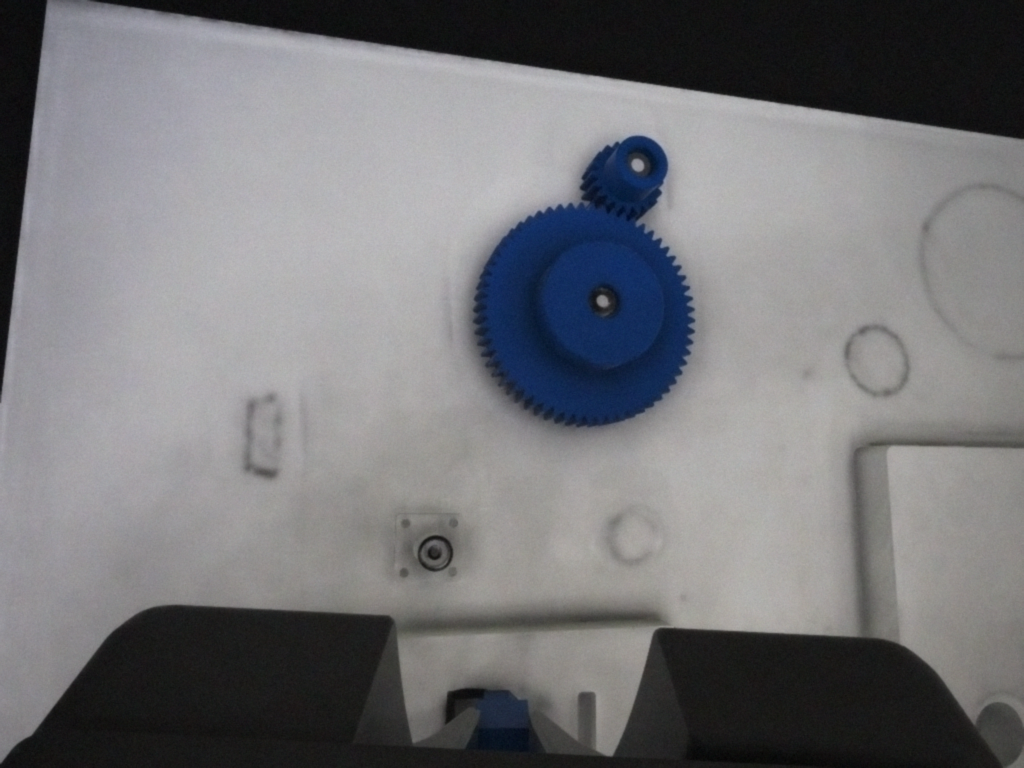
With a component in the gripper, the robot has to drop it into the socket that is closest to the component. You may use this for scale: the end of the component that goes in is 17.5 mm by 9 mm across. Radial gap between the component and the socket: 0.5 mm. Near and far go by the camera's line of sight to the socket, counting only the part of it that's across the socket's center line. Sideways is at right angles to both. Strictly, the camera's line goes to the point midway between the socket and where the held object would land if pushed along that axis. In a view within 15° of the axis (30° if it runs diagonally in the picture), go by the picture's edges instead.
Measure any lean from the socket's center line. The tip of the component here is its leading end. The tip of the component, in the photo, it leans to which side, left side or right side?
right

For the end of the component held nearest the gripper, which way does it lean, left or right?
left

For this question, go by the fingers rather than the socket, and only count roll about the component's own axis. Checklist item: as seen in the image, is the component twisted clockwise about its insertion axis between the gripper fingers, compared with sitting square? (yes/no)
No

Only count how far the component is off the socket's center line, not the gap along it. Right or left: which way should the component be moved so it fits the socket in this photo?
left
